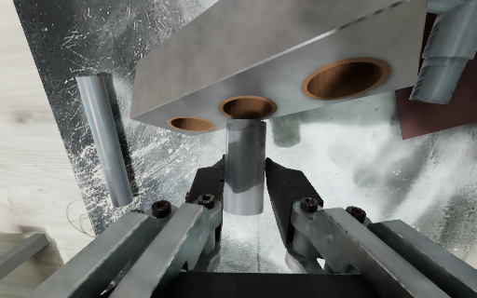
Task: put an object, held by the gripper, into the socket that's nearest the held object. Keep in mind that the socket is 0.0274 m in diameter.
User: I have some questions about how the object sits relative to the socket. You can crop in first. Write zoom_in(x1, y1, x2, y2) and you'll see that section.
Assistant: zoom_in(180, 50, 370, 240)
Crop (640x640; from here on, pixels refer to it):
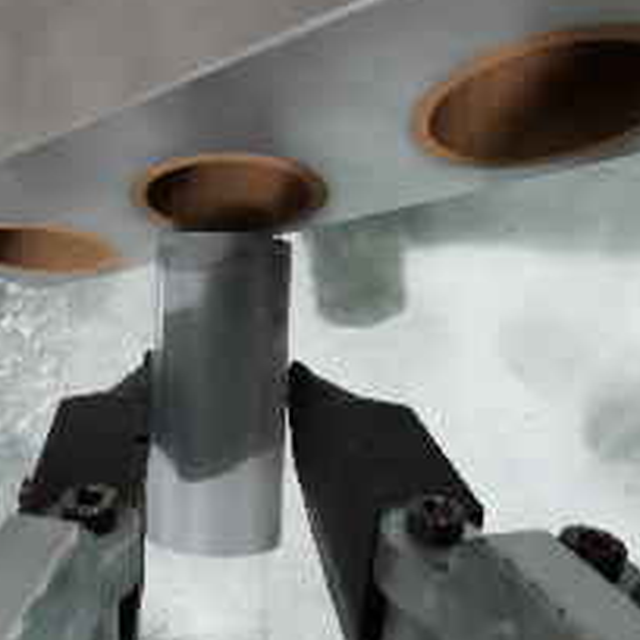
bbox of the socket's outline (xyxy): [144, 160, 312, 228]
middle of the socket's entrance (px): [227, 198]
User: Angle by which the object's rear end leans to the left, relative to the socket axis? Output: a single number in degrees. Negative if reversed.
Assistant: 1
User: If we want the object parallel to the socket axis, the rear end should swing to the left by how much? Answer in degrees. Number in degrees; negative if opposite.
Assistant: -1
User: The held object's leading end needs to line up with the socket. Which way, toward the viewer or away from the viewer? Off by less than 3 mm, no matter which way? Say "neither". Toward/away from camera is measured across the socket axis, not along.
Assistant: toward
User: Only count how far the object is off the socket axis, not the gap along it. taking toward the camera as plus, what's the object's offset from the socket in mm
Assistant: -13.6 mm
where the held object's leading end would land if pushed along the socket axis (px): [224, 228]
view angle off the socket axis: 67°
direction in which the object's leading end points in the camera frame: [0.04, -1.00, 0.02]
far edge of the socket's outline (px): [227, 228]
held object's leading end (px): [224, 243]
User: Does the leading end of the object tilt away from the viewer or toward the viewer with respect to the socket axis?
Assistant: toward
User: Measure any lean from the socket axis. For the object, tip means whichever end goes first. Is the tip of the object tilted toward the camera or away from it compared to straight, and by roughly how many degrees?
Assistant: Toward the camera, 11°
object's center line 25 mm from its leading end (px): [219, 380]
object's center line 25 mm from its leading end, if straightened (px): [222, 379]
